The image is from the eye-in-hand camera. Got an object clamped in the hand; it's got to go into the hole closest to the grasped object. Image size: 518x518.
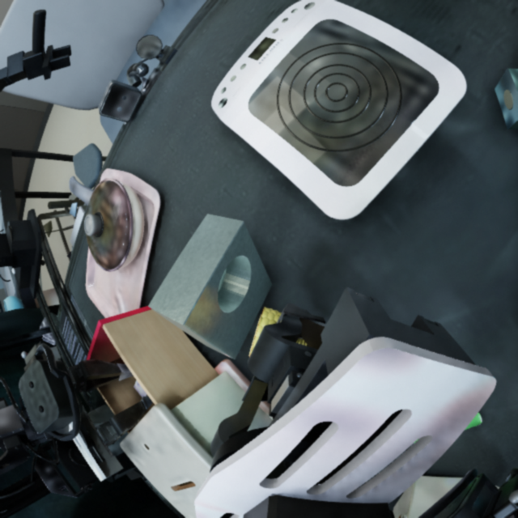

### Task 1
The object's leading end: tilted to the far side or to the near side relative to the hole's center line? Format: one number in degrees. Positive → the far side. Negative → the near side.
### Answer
-20

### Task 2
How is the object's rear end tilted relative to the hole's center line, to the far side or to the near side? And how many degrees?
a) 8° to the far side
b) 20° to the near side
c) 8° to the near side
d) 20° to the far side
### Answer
d
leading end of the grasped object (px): (255, 335)
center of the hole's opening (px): (235, 284)
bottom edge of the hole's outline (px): (225, 312)
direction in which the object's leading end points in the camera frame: [-0.96, -0.26, 0.08]
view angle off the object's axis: 89°
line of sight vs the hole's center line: 61°

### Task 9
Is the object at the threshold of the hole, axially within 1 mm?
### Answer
no
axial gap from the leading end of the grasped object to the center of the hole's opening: 25.9 mm
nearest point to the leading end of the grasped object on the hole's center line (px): (269, 296)
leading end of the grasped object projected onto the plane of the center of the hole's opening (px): (221, 321)
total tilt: 21°
